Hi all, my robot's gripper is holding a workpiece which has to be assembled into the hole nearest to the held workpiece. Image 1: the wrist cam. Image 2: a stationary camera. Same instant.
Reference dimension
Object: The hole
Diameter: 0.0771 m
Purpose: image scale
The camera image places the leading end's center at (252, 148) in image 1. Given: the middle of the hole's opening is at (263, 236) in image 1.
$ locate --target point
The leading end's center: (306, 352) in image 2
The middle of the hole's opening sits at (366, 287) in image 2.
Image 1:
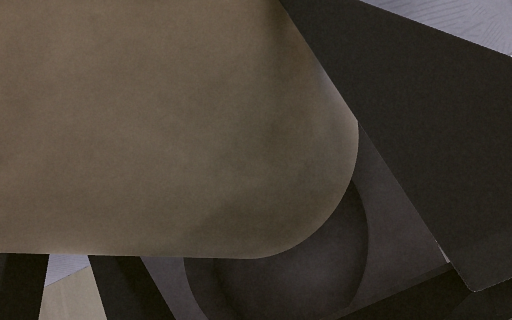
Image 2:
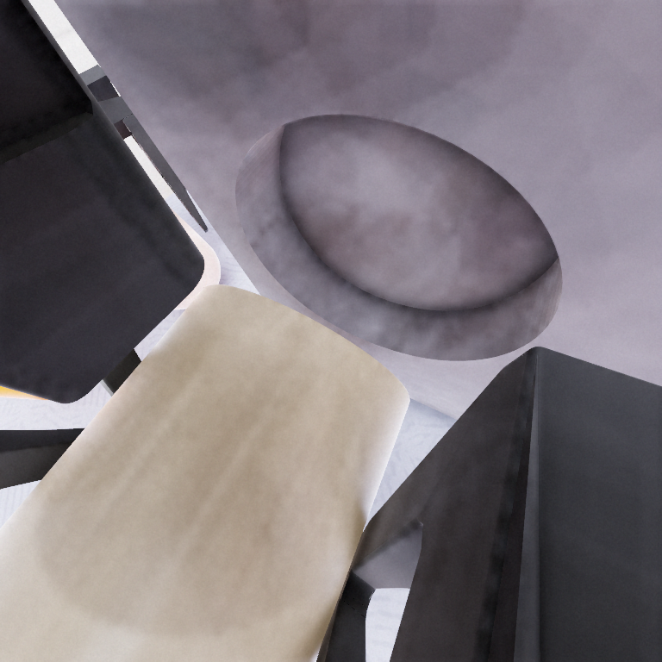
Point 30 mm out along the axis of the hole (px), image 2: (312, 390)
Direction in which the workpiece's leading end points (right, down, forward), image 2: [0.46, -0.83, 0.32]
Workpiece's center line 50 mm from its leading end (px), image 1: (149, 93)
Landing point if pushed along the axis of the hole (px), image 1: (276, 160)
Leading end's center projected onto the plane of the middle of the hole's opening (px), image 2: (328, 311)
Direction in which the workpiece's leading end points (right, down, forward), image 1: [0.50, 0.24, 0.83]
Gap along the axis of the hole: 17.4 mm
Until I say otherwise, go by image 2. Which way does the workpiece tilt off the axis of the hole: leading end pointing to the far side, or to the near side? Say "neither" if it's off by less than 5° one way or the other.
neither
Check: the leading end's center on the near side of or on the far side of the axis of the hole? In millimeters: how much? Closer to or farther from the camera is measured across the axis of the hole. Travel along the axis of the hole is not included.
Far side, 28.0 mm
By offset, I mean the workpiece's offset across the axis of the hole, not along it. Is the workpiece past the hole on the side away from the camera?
Yes
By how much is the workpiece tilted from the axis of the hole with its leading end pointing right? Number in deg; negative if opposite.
0
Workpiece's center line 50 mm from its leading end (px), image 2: (220, 502)
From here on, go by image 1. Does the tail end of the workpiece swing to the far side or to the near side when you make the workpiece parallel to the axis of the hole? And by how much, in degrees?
Far side, 1°
